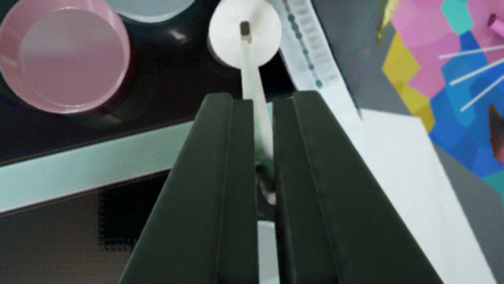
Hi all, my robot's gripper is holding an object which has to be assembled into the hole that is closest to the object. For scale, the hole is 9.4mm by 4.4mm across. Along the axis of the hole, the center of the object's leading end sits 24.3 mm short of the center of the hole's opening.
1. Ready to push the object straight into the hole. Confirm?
Not yet. Turn the object 24.2 deg clockwise, as seen from its rear end. Shift the object 3.4 mm toward the top of the picture. Then slide it straight in.
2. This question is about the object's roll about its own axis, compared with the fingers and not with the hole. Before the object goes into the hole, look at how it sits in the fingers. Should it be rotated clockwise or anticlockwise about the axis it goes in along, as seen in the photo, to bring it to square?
It should be rotated clockwise.
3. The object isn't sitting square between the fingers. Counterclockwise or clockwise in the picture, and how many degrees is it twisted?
Counterclockwise, 27.8°
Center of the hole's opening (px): [245, 32]
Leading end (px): [247, 50]
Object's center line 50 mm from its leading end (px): [252, 84]
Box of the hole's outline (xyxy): [239, 20, 251, 44]
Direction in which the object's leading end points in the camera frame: [-0.03, -0.35, 0.93]
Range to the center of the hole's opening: 19.6 cm
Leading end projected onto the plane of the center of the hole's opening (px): [246, 41]
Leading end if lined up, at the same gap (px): [247, 41]
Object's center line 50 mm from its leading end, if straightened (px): [252, 80]
